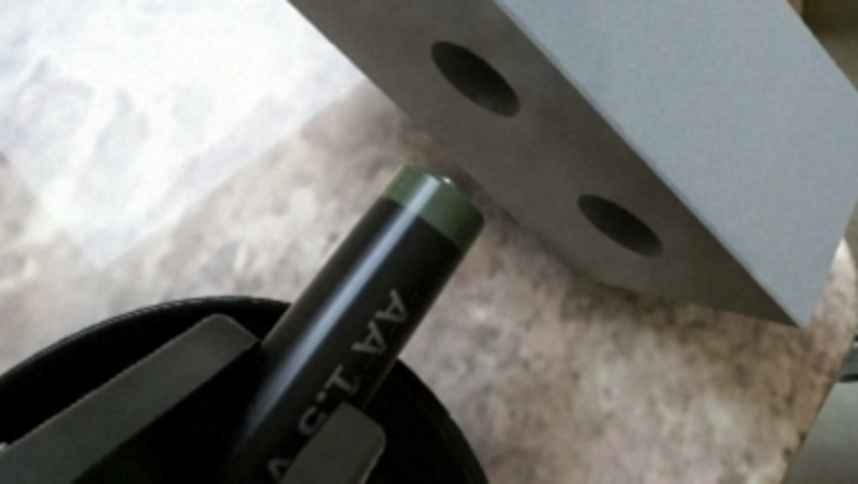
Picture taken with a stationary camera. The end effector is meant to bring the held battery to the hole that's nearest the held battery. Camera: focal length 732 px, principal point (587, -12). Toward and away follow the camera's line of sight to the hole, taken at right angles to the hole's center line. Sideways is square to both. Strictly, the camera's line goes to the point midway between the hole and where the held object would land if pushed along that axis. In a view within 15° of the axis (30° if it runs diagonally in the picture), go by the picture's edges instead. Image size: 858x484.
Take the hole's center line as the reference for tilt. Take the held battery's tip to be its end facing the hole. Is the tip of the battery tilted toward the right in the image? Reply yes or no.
no
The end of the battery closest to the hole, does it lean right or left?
It leans left.
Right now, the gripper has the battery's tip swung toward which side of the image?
Left
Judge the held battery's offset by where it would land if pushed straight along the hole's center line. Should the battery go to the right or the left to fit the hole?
It should go to the left.
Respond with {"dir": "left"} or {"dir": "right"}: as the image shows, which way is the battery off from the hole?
{"dir": "right"}
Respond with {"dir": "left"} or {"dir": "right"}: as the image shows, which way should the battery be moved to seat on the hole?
{"dir": "left"}
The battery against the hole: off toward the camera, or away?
away
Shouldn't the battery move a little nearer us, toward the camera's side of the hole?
Yes
